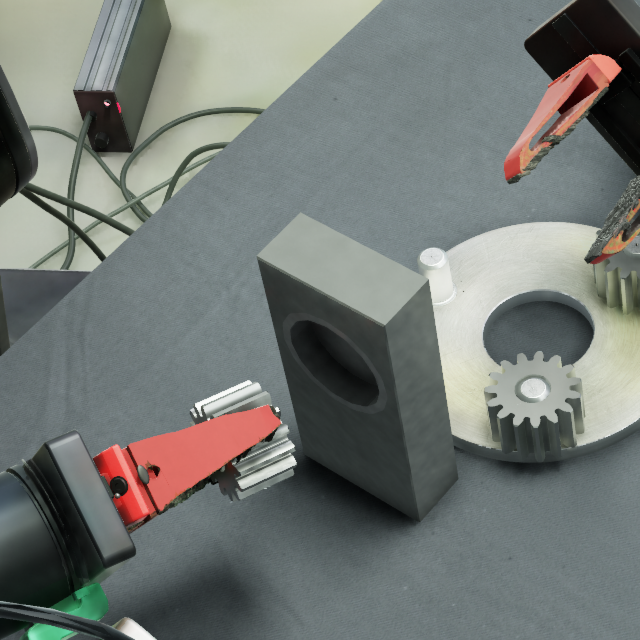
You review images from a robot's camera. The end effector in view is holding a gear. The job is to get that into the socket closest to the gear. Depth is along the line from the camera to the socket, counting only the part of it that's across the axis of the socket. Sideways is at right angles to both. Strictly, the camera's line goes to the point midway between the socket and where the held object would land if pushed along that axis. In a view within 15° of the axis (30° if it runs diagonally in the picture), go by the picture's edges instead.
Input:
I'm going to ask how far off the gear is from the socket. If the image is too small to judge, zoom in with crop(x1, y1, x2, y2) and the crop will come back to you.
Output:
crop(230, 340, 460, 570)
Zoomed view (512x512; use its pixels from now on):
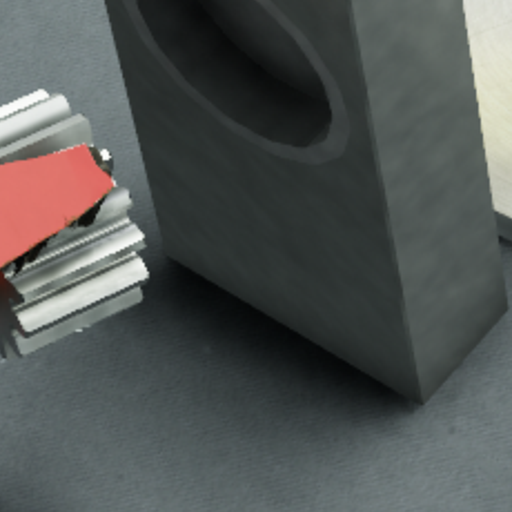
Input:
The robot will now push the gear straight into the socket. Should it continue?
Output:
Not yet. Tilt the gear's back end 21° right, pivoting on its leading end. Then guide it straight in.
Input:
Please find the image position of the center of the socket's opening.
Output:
(232, 52)
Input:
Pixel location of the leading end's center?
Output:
(88, 196)
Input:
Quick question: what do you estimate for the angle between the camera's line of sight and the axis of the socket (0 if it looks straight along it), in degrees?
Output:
65°
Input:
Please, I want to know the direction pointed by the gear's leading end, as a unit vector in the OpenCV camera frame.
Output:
[0.85, -0.37, 0.37]
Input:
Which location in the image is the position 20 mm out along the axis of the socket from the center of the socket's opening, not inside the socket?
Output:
(163, 124)
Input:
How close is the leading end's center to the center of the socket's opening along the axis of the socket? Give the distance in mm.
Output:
40 mm
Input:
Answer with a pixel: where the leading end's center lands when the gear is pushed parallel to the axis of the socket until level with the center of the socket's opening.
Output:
(228, 50)
